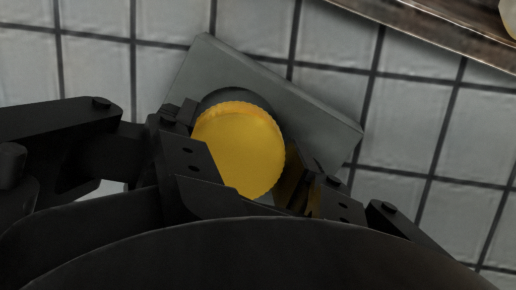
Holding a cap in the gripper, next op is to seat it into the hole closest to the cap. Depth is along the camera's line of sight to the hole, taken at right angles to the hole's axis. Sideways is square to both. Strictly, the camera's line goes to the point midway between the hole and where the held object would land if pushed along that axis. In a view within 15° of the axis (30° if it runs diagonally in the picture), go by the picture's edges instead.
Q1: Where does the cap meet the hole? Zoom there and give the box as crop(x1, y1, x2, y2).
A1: crop(130, 60, 320, 250)
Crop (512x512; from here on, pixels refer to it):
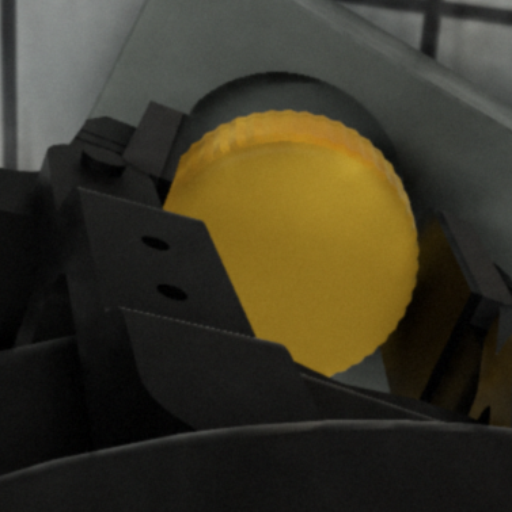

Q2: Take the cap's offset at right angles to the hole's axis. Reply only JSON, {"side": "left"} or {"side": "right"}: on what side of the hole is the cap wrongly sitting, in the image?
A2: {"side": "right"}

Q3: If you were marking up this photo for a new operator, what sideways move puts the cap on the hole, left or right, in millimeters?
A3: Left, 3.3 mm

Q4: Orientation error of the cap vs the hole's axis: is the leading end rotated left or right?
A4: Left

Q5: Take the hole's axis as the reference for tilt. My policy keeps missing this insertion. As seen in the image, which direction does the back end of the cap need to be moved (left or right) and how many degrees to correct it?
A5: Left, 9 degrees

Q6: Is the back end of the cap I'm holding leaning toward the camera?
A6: Yes.

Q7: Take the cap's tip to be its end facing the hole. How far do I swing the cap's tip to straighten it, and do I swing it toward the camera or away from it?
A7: 5°, toward the camera
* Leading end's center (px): (283, 235)
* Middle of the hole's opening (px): (282, 192)
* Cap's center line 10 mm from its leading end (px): (284, 258)
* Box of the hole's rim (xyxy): [162, 72, 404, 303]
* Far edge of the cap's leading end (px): (231, 342)
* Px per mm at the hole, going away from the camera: 5.5
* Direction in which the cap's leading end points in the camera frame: [-0.07, -0.34, 0.94]

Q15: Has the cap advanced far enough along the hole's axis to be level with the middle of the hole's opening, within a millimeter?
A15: No
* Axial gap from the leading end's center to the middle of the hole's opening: 18.9 mm
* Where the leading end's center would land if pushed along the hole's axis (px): (301, 196)
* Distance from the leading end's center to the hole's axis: 3.4 mm
